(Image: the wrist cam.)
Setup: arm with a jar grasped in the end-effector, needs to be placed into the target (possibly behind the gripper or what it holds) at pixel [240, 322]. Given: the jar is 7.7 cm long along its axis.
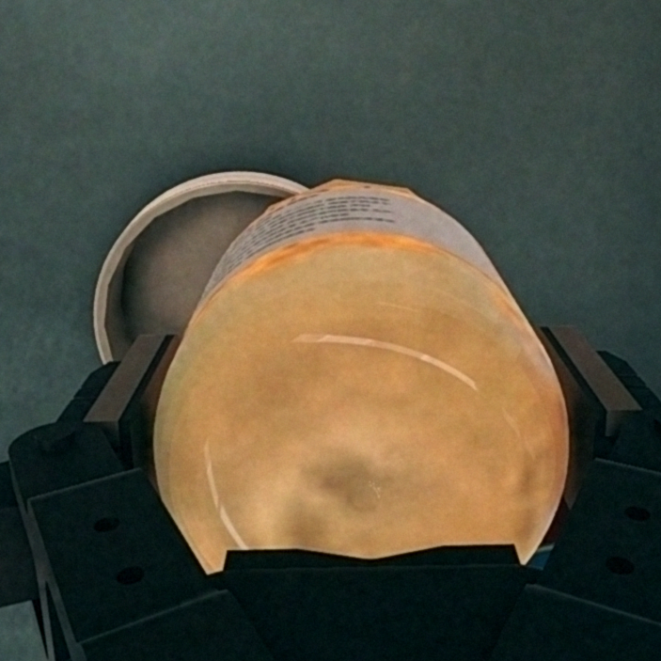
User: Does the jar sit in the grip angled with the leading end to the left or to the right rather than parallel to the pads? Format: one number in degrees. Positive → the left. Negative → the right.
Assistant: 0

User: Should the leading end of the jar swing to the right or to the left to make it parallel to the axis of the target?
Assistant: Left

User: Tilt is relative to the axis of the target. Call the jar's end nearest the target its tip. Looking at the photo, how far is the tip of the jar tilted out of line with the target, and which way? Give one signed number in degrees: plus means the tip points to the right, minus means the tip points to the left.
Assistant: 4°

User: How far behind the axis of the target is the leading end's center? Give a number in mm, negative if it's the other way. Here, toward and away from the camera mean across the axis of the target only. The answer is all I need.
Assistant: -3

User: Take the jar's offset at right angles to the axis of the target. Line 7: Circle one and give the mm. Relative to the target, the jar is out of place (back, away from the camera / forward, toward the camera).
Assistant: Forward, toward the camera, 3 mm

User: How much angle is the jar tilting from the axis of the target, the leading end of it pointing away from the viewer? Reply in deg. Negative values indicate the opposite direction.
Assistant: -1

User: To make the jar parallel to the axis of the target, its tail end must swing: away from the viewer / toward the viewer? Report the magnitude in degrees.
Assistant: Toward, 1°
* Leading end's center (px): (353, 309)
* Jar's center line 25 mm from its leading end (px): (355, 351)
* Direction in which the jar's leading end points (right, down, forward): [-0.01, -0.27, 0.96]
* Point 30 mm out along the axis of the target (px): (234, 373)
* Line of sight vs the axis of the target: 20°
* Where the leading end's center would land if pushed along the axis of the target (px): (351, 303)
